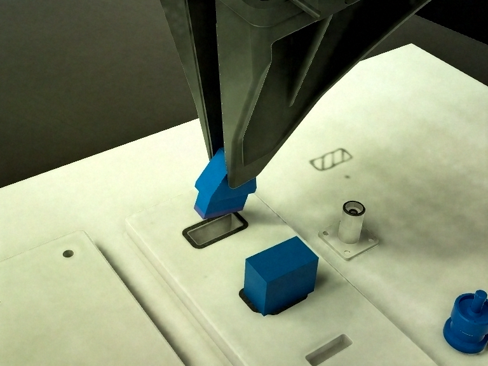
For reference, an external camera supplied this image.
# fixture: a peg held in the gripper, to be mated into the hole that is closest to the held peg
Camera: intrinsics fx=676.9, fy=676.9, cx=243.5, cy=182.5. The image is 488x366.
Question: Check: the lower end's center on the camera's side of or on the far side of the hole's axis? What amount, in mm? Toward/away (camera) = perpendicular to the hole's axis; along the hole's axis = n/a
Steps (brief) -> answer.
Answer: Lower end at (218, 209), hole at (215, 228)
Gap along the axis ≈ 6.4 mm
Pushed straight in, it lands at (218, 222)
Its miss has a component of 6.6 px away from the camera
Scale that way ≈ 1.83 px/mm
Offset = 6.6 / 1.83 = 3.6 mm
Final answer: Far side, 3.6 mm

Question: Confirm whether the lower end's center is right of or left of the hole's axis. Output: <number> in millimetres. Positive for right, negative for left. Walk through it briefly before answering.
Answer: Lower end at (218, 209), hole at (215, 228)
Gap along the axis ≈ 6.4 mm
Pushed straight in, it lands at (218, 222)
Its miss has a component of 2.5 px right
Scale that way ≈ 2.67 px/mm
Offset = 2.5 / 2.67 = 0.9 mm
Final answer: 0.9

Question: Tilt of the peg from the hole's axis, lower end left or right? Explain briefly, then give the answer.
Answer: Lower end at (218, 209)
10 mm back along its center line: (225, 188)
If it were straight, that would be at (218, 188)
The difference has a component of 6.5 px right
At about 2.76 px/mm, that's 6.5 / 2.76 = 2.4 mm
Its tail end leans asin(2.4 / 10) = 14° that way, so its lower end points left
Final answer: Left

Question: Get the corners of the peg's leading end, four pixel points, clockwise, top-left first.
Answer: (193, 208), (232, 199), (242, 210), (203, 219)

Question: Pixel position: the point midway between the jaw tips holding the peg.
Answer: (235, 170)

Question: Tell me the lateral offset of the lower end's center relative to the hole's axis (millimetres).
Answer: 3.7 mm
